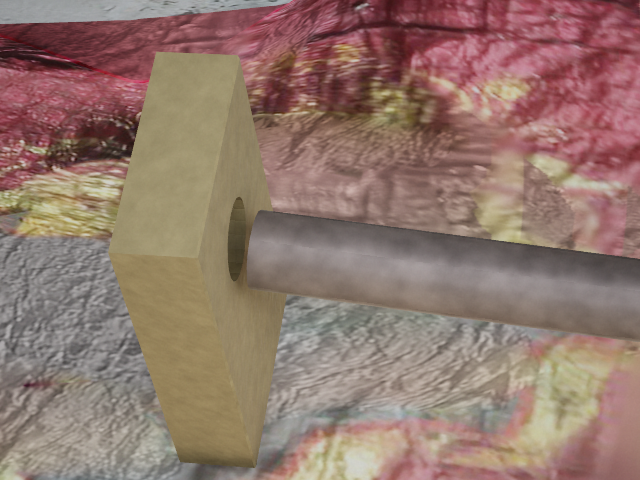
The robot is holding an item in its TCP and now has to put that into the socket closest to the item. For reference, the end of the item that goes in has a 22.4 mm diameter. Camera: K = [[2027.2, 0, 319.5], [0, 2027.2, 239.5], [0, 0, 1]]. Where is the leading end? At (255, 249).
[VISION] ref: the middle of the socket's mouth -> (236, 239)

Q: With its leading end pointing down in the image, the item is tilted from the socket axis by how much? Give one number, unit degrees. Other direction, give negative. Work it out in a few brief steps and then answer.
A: Leading end at (255, 249)
50 mm back along its center line: (433, 273)
If it were straight, that would be at (434, 259)
The difference has a component of 13.3 px down in the image
At about 3.65 px/mm, that's 13.3 / 3.65 = 3.6 mm
Its rear end leans asin(3.6 / 50) = 4° that way, so its leading end points up in the image
Answer: -4
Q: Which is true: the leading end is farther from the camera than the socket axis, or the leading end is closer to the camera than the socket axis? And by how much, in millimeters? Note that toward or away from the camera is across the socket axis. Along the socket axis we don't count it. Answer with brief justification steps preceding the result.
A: Leading end at (255, 249), socket at (236, 239)
Gap along the axis ≈ 5.2 mm
Pushed straight in, it lands at (237, 248)
Its miss has a component of 1.3 px farther from the camera
Scale that way ≈ 0.75 px/mm
Offset = 1.3 / 0.75 = 1.7 mm
Answer: farther, 1.7 mm
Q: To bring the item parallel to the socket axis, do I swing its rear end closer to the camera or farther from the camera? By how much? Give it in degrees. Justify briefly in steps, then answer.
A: If it were straight, the item would be seen about 79° from end-on
It's seen about 79° from end-on
Its rear end leans 79 - 79 = 0°
Answer: 0°
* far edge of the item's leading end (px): (263, 249)
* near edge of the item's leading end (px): (248, 249)
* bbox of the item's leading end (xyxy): [246, 210, 264, 288]
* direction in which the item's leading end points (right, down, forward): [-0.98, -0.13, 0.16]
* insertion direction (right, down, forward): [-0.98, -0.06, 0.17]
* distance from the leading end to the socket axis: 3.1 mm
